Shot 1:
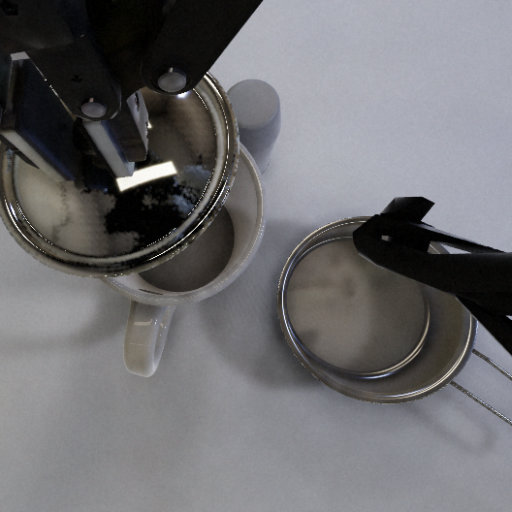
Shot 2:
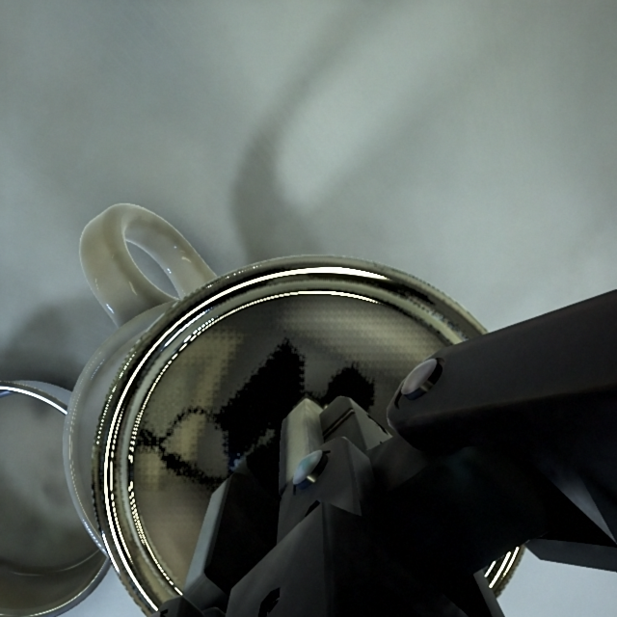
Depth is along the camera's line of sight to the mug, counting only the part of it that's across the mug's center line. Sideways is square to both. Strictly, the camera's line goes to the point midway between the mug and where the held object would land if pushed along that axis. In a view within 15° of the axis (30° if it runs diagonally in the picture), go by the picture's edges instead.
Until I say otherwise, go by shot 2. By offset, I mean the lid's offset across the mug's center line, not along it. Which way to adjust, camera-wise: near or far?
Far.

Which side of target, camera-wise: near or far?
Near.

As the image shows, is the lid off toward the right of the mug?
Yes

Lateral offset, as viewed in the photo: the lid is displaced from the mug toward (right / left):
Right

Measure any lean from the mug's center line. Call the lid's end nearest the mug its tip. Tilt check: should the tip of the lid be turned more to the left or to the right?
right
